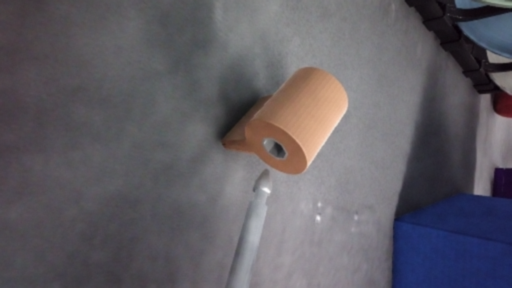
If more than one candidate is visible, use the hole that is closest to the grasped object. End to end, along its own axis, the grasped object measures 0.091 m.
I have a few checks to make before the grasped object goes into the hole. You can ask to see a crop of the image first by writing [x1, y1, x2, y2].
[190, 110, 320, 240]
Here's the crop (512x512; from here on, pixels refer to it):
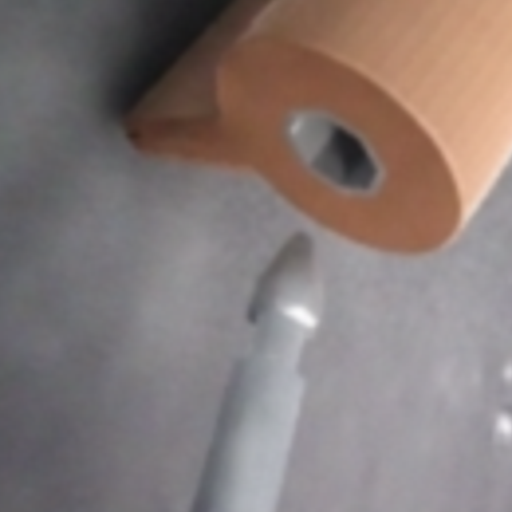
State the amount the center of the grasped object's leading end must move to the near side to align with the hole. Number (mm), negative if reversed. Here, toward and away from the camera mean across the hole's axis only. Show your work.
Leading end at [302, 238], hole at [332, 153]
Gap along the axis ≈ 10.0 mm
Pushed straight in, it lands at [352, 173]
Its miss has a component of 4.1 px to the far side
Scale that way ≈ 4.65 px/mm
Offset = 4.1 / 4.65 = 0.9 mm
Answer: 0.9
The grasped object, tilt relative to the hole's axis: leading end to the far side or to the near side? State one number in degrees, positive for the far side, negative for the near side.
15
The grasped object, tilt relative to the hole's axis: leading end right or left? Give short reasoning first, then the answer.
Leading end at [302, 238]
30 mm back along its center line: [235, 497]
If it were straight, that would be at [125, 468]
The difference has a component of 101.1 px right
At about 11.14 px/mm, that's 101.1 / 11.14 = 9.1 mm
Its tail end leans asin(9.1 / 30) = 18° that way, so its leading end points left
Answer: Left
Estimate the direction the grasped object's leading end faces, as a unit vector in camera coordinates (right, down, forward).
[0.22, -0.70, 0.68]
